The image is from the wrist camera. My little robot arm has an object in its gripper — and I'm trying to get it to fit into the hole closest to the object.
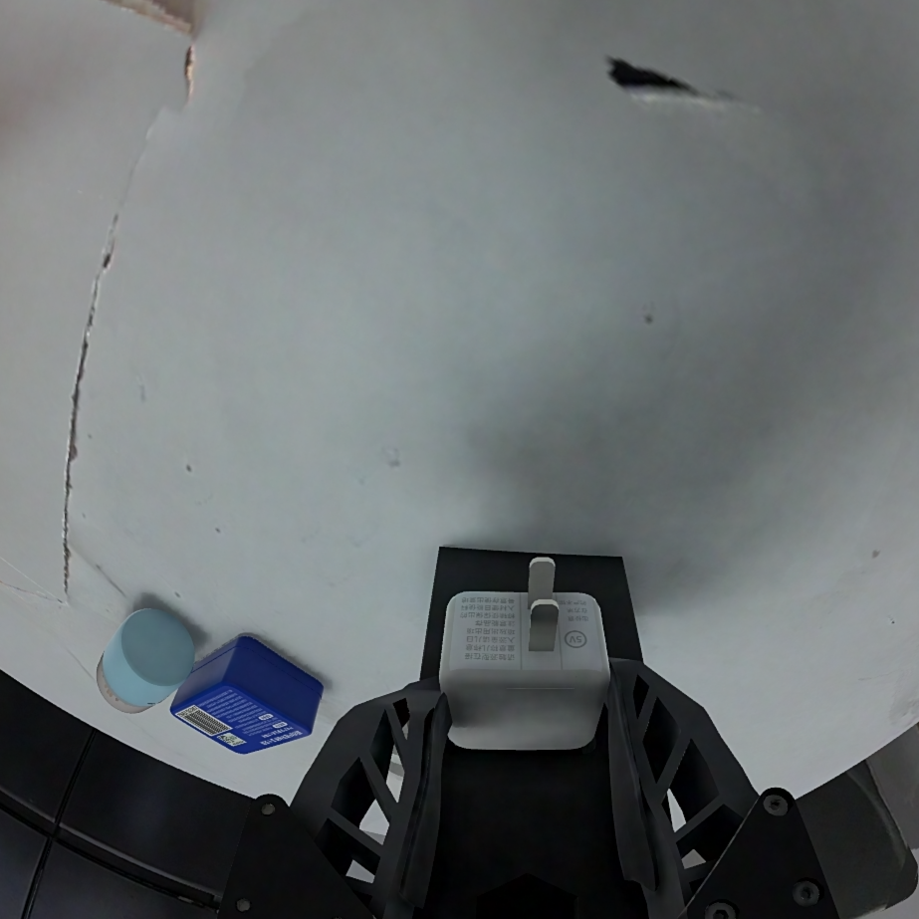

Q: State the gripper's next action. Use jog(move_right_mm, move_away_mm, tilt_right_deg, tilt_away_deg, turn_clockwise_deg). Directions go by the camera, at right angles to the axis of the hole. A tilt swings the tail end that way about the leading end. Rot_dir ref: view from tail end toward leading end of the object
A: jog(1.4, 3.3, 3, -1, 0)

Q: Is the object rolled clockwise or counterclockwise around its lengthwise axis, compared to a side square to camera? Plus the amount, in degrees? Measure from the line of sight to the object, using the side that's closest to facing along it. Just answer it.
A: 3.8° counterclockwise

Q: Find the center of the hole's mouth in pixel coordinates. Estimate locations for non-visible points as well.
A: (525, 711)

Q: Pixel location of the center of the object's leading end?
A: (520, 712)

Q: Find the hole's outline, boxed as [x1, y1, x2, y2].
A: [452, 668, 597, 753]

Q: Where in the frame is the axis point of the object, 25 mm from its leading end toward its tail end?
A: (523, 662)

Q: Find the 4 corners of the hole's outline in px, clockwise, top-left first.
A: (459, 668), (588, 673), (597, 753), (452, 749)

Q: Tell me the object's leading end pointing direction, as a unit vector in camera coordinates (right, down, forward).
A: [-0.04, 0.86, 0.51]

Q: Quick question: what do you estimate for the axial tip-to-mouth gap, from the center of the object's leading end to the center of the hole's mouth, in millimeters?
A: 4.3

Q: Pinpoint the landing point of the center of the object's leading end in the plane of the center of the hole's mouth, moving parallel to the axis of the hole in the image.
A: (518, 719)
